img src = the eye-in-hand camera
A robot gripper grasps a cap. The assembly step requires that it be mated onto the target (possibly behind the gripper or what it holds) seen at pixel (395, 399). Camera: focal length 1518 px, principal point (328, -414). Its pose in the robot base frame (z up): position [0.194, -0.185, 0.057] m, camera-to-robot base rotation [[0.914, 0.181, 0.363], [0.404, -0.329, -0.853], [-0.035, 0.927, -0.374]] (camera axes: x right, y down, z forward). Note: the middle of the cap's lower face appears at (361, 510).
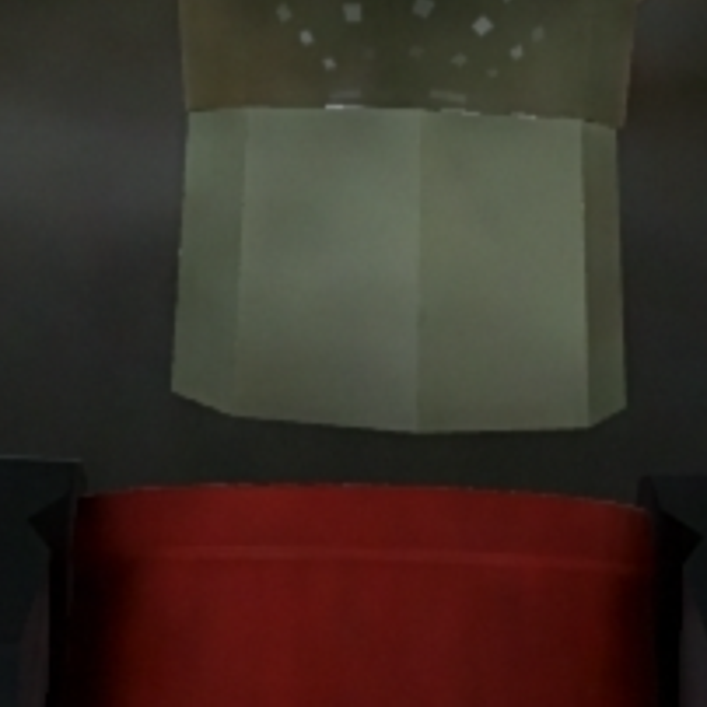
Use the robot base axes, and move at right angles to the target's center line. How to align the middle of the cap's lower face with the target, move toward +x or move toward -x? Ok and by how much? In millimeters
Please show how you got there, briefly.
Move to the right ≈ 1.8 mm, along [0.90, 0.43, 0.00]
Move away from the viewer ≈ 2.5 mm, along [0.43, -0.90, 0.00]
x: 1.8 × 0.9 + 2.5 × 0.43 = 2.7 mm
=> +x, 2.7 mm

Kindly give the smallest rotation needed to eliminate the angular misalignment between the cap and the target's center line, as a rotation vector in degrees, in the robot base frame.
[12, 5, 0]

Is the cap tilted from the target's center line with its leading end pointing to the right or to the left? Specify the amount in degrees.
Left, 1°

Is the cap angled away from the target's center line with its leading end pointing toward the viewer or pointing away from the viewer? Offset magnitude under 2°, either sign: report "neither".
Away

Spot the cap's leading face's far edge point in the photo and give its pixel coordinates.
(364, 529)

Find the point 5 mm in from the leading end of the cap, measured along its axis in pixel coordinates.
(360, 623)

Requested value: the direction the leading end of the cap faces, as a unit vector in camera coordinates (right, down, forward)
[0.02, -0.82, 0.58]

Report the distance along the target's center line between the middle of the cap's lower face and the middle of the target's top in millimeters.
5.0 mm

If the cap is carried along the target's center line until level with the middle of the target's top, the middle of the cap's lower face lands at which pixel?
(363, 404)

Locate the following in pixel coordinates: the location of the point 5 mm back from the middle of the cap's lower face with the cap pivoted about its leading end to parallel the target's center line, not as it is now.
(358, 620)
